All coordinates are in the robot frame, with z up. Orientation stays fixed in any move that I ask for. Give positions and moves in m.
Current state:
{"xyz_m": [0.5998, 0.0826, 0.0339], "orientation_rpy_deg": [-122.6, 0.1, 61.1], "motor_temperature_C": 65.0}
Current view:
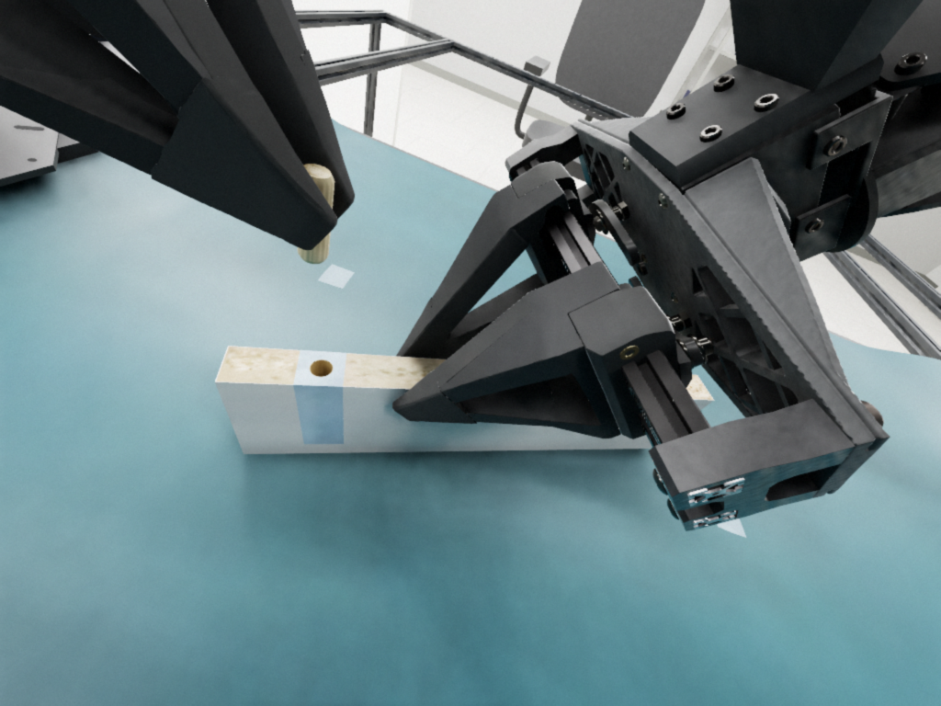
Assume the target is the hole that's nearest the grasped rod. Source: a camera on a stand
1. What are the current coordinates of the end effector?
[0.5998, 0.0826, 0.0339]
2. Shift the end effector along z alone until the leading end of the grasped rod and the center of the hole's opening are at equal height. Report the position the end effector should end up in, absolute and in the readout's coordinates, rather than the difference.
[0.5998, 0.0826, -0.0147]
